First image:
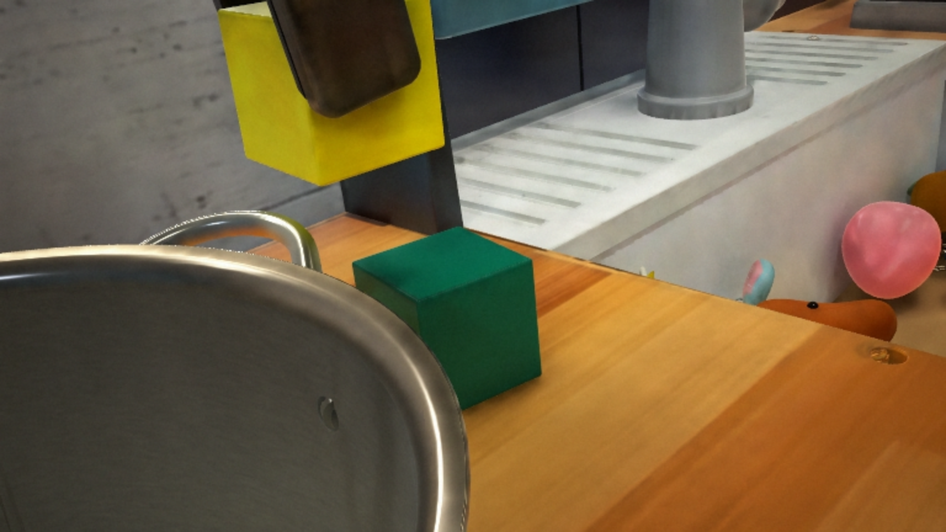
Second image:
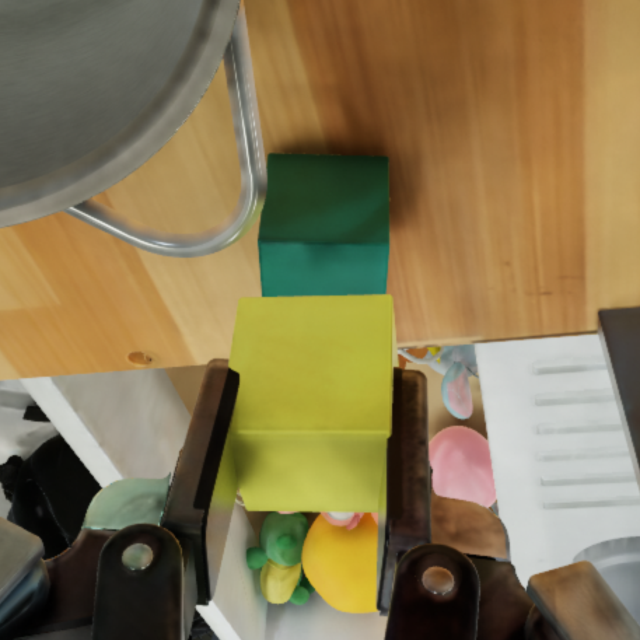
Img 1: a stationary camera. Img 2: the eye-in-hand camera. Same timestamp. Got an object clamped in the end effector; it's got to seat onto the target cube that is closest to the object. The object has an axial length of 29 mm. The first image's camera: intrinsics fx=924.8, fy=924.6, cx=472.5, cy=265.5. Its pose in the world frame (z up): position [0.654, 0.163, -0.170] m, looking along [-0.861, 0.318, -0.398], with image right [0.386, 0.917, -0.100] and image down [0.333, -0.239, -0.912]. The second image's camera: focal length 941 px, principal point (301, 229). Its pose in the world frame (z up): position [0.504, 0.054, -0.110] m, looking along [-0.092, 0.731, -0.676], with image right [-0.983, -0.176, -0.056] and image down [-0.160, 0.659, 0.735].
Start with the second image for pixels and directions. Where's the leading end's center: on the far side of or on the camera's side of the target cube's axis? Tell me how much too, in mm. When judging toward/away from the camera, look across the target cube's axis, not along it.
17.9 mm to the camera's side
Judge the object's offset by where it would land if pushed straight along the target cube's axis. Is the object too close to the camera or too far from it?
Too close
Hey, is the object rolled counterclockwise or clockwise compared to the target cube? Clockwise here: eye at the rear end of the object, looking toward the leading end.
Counterclockwise
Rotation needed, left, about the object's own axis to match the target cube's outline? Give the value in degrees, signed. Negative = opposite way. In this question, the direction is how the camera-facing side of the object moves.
-6.2
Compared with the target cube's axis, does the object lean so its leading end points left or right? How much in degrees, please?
1.1 deg right
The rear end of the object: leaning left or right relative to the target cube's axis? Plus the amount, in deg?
1.1 deg left
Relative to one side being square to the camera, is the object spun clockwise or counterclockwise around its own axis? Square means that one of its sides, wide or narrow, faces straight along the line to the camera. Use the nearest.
Counterclockwise
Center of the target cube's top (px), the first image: (440, 259)
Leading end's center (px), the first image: (344, 152)
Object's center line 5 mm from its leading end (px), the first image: (340, 128)
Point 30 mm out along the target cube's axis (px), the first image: (423, 126)
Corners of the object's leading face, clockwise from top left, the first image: (245, 158), (363, 123), (446, 146), (321, 188)
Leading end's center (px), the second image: (322, 340)
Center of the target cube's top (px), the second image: (323, 285)
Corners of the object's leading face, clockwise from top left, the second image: (238, 295), (392, 292), (400, 380), (261, 381)
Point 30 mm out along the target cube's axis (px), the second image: (317, 395)
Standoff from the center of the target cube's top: 28.6 mm
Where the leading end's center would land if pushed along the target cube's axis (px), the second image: (328, 233)
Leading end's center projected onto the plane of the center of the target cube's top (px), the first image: (365, 283)
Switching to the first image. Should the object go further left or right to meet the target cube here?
right
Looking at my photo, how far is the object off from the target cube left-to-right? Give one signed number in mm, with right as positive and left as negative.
-16.4 mm
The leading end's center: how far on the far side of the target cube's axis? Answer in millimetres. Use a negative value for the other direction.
-7.1
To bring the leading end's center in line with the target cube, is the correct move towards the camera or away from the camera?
Away
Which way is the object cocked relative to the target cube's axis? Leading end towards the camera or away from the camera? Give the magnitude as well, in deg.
0.9 deg away
